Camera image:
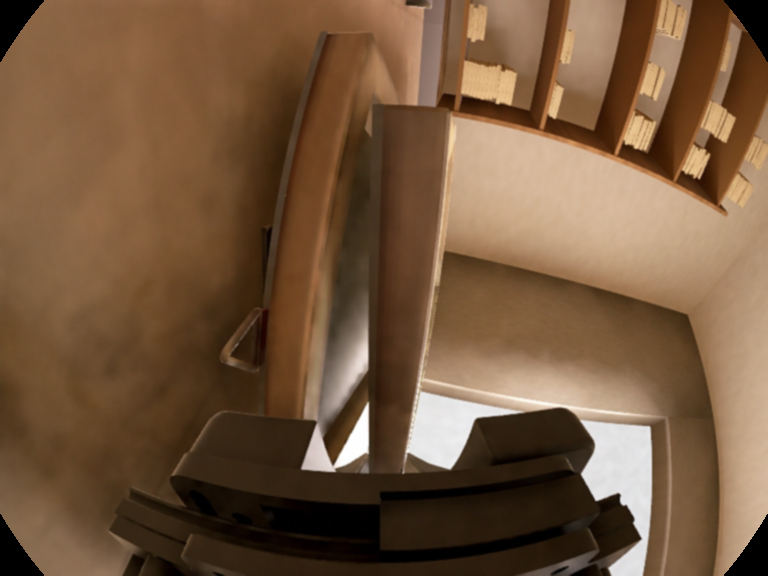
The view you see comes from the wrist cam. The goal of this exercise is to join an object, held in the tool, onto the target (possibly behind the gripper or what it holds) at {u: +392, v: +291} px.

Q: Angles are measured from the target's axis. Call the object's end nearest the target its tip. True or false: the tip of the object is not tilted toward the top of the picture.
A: True
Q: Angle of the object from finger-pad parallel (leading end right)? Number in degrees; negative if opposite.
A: -76
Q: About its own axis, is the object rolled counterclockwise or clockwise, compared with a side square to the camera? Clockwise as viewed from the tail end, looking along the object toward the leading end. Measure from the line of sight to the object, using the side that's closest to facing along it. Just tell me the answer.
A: Counterclockwise
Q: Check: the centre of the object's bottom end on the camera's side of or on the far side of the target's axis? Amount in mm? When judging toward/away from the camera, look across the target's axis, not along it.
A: Can't tell exactly from this view: probably between 9 mm to the far side and 25 mm to the far side. I'd look again from closer, or from another side.
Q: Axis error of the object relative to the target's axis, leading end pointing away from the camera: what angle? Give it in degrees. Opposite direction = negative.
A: 0
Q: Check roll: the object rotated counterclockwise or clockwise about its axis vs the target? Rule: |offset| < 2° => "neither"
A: Counterclockwise
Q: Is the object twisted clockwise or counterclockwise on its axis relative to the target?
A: Counterclockwise
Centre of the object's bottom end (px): (417, 272)
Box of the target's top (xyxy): [296, 26, 430, 545]
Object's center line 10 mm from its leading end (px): (433, 274)
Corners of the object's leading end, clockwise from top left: (372, 104), (440, 124), (424, 298), (369, 508)
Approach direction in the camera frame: [-0.96, -0.21, 0.17]
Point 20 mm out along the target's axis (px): (426, 298)
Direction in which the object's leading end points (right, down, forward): [-0.97, -0.14, 0.18]
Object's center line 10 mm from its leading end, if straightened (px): (433, 275)
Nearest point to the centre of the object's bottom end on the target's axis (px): (410, 295)
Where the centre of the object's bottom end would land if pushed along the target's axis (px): (400, 268)
